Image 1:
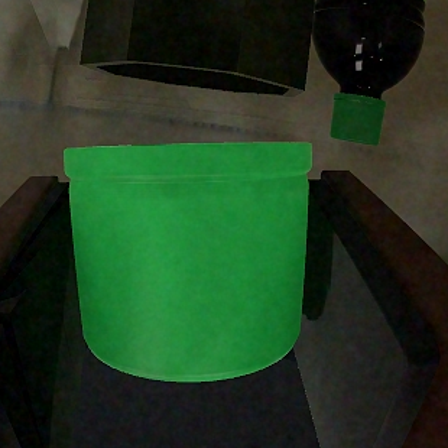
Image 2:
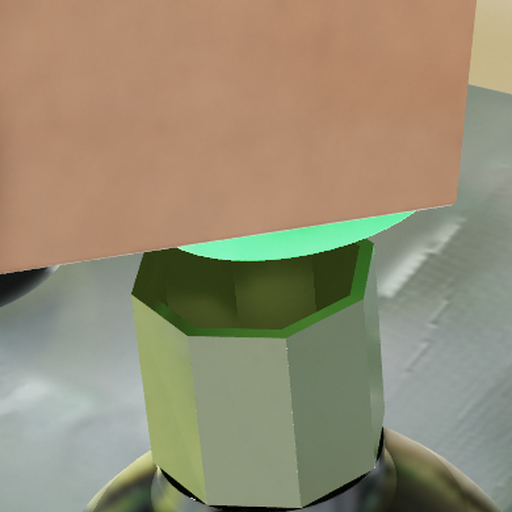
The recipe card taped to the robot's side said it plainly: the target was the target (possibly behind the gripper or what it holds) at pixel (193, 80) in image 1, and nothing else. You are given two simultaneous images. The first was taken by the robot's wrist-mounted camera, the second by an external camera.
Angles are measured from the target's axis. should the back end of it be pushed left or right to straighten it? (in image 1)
left
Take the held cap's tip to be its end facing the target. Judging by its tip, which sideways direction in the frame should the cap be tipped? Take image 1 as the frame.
Right
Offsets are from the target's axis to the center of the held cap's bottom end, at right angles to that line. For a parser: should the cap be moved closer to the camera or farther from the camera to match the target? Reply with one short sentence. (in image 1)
It should be moved closer to the camera.
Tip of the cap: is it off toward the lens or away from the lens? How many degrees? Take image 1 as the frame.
Away from the lens, 3°
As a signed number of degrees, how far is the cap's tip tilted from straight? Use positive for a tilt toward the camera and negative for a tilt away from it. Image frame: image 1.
-3°
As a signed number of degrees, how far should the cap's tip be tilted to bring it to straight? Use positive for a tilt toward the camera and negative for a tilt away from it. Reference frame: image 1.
+3°
